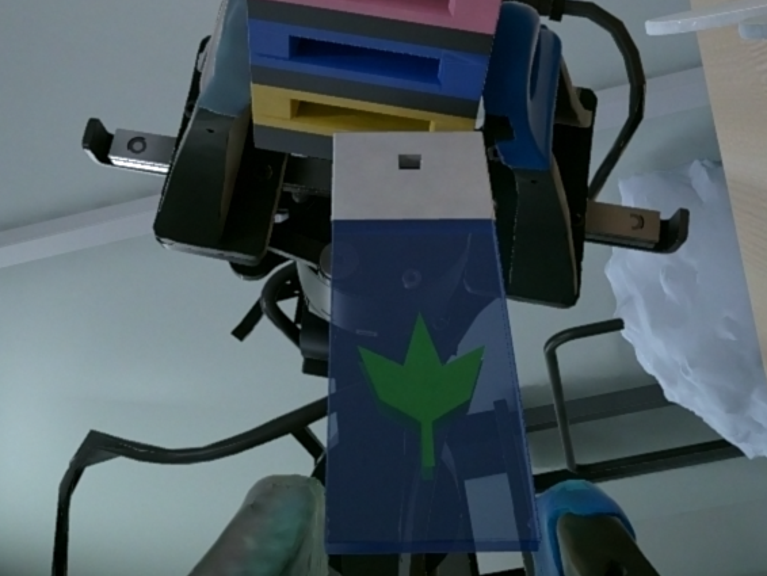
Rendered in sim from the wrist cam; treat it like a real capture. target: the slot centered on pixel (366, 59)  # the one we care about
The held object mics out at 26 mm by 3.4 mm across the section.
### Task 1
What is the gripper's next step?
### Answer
Swing the held object's tail end 9.2° left and 8.0° away from the camera, pivoting on its leading end. Roll it 3.9° clockwise, as seen from its tail end. Shift the held object 10 mm left and 3 mm toward the camera. Then slide it straight in.

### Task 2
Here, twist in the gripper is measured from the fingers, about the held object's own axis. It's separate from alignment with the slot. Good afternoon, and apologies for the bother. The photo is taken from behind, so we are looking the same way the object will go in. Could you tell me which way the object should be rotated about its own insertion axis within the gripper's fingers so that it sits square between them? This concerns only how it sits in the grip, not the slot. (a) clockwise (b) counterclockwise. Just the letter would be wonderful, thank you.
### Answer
b
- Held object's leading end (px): (407, 138)
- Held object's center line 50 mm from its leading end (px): (422, 369)
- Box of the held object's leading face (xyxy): [334, 130, 482, 145]
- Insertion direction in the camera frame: [0.16, -0.77, 0.62]
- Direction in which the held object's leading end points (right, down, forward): [-0.02, -0.70, 0.71]
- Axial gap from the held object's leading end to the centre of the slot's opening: 14 mm
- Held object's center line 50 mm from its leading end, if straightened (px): (357, 387)
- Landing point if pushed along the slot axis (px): (418, 85)
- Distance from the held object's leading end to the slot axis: 11 mm
